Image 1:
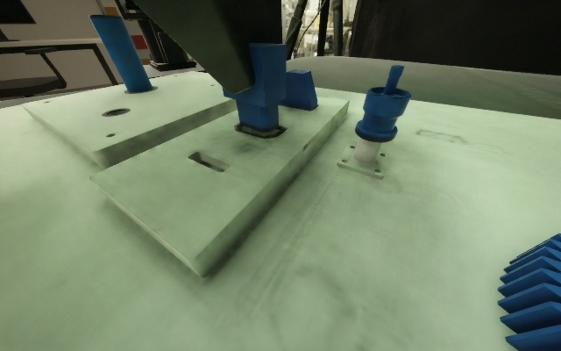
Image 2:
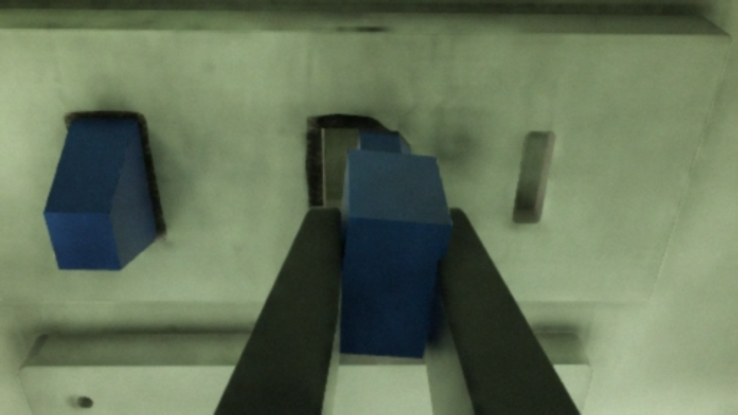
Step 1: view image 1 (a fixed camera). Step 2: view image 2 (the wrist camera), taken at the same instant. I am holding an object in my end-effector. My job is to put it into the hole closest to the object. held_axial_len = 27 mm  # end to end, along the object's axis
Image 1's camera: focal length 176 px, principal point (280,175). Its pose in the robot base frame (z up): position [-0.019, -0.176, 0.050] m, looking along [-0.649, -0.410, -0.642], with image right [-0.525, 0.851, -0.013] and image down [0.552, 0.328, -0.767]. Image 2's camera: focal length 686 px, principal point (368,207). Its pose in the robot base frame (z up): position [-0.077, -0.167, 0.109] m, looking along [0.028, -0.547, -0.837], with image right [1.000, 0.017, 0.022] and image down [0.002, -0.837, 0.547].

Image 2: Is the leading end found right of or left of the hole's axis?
Right
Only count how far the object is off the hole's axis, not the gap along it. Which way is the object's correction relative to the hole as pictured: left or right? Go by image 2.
Left
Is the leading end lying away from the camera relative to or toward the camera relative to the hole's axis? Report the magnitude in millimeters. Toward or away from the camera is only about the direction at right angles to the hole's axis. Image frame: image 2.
Toward, 2.5 mm
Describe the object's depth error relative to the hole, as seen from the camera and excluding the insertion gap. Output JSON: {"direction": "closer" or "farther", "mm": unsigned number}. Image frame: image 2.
{"direction": "closer", "mm": 2.5}
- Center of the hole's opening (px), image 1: (258,128)
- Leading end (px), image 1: (257,125)
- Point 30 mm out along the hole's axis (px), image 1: (250,45)
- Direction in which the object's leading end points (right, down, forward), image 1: [0.02, 0.76, 0.65]
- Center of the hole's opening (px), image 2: (353,180)
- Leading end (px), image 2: (378,178)
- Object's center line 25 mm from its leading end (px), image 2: (387,284)
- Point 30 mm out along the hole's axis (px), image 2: (354,307)
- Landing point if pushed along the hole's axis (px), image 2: (377,166)
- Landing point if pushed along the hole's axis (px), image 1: (258,133)
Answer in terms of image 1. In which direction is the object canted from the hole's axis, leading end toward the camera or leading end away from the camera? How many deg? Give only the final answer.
Away, 0.5°
